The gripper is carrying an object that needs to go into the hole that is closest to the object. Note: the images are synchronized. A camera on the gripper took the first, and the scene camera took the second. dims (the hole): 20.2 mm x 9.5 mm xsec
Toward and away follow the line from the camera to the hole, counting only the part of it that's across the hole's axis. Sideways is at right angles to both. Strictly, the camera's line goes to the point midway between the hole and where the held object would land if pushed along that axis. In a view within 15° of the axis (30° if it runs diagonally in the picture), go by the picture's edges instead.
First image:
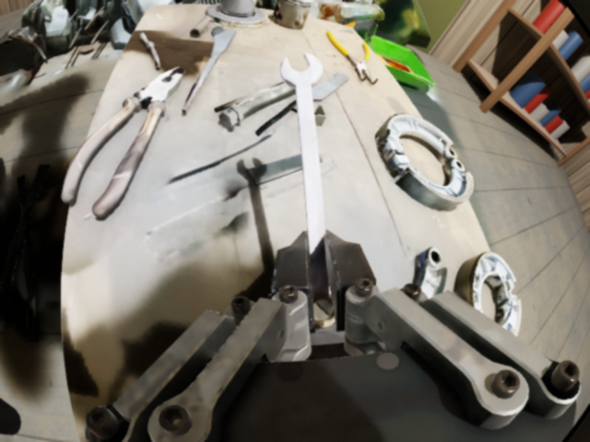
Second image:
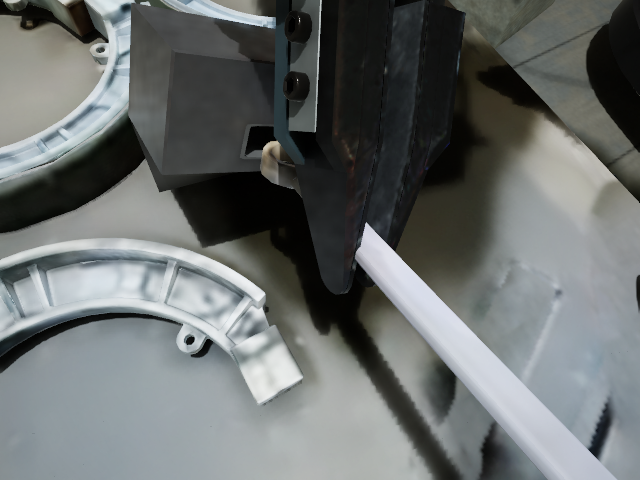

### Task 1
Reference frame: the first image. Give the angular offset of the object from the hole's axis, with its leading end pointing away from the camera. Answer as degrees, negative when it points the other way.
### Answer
1
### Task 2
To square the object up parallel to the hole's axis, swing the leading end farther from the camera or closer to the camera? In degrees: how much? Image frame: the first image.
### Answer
closer, 1°
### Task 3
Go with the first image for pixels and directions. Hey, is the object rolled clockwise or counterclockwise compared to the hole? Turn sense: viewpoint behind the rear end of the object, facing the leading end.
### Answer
counterclockwise
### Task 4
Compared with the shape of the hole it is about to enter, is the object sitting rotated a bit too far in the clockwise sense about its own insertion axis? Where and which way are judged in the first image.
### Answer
No
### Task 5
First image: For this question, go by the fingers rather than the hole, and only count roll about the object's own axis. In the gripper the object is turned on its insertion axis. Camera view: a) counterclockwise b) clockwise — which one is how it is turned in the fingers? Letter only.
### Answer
a
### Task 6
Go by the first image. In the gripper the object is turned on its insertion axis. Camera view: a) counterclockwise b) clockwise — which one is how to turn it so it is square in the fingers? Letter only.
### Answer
b
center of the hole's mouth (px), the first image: (321, 328)
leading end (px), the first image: (321, 326)
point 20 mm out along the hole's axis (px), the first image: (318, 288)
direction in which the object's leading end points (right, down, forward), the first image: [0.06, 1.00, -0.07]
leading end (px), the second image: (278, 148)
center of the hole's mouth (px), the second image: (279, 142)
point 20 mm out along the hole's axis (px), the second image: (316, 180)
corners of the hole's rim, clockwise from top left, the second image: (250, 125), (313, 127), (305, 156), (243, 157)
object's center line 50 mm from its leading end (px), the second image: (383, 263)
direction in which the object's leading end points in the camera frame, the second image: [-0.51, -0.62, 0.60]
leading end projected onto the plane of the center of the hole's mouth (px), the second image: (277, 148)
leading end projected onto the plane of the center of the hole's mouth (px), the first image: (321, 327)
